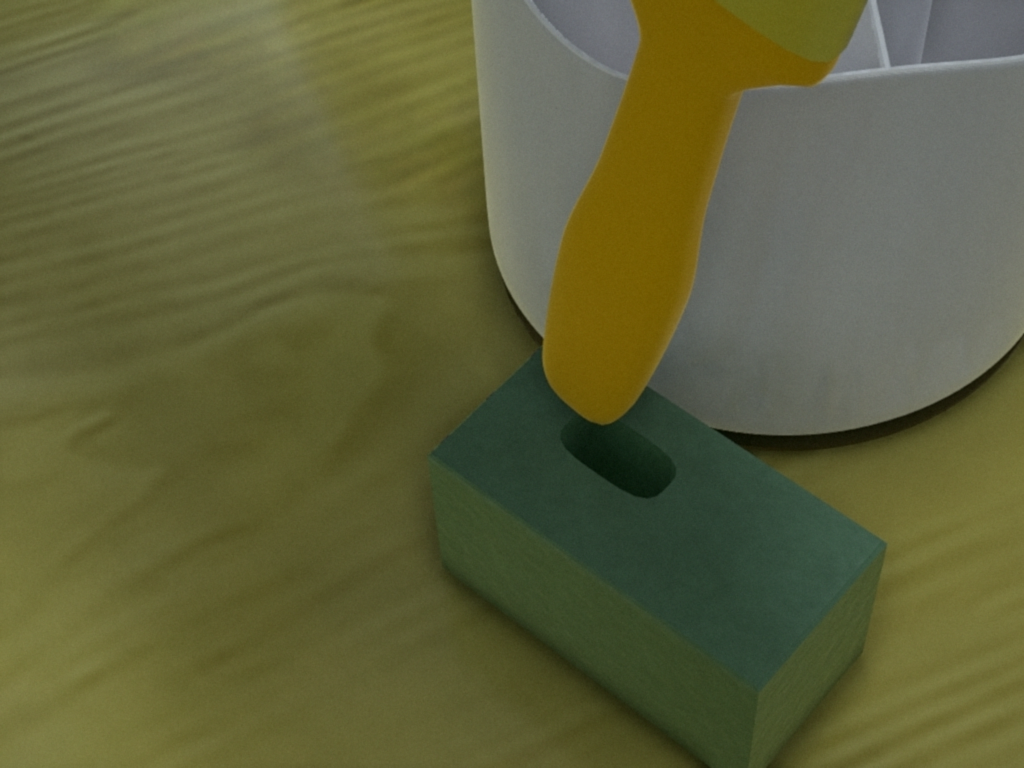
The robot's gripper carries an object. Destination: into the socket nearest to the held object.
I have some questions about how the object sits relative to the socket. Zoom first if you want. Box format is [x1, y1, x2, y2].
[240, 130, 830, 720]
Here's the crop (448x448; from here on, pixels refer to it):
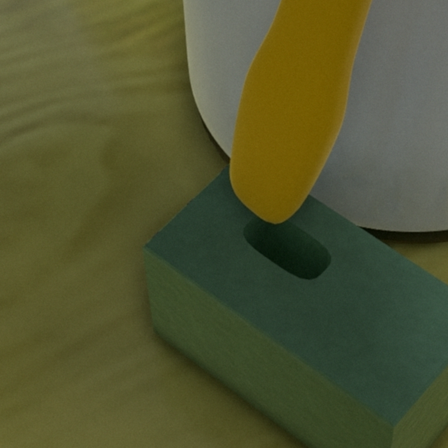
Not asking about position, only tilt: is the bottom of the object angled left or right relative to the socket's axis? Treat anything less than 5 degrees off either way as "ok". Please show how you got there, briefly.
Bottom at [258, 206]
50 mm back along its center line: [296, 91]
If it were straight, that would be at [256, 64]
The difference has a component of 40.2 px right
At about 4.92 px/mm, that's 40.2 / 4.92 = 8.2 mm
Its rear end leans asin(8.2 / 50) = 9° that way, so its bottom points left
So: left
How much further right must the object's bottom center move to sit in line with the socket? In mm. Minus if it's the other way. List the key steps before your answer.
Bottom at [258, 206], socket at [286, 245]
Gap along the axis ≈ 7.3 mm
Pushed straight in, it lands at [259, 223]
Its miss has a component of 27.5 px left
Scale that way ≈ 4.26 px/mm
Offset = 27.5 / 4.26 = 6.5 mm
So: +6.5
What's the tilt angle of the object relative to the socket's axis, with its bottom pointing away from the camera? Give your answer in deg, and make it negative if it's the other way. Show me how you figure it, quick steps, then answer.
Bottom at [258, 206]
50 mm back along its center line: [296, 91]
If it were straight, that would be at [256, 64]
The difference has a component of 23.7 px towards the camera
At about 3.75 px/mm, that's 23.7 / 3.75 = 6.3 mm
Its rear end leans asin(6.3 / 50) = 7° that way, so its bottom points away from the camera
So: +7
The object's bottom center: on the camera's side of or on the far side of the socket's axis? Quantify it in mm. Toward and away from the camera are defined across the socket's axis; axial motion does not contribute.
far side, 6.2 mm
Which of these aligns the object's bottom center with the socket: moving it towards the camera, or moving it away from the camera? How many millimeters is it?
towards, 6.2 mm
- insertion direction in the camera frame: [0.04, 0.59, 0.81]
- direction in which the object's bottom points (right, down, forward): [-0.12, 0.47, 0.87]
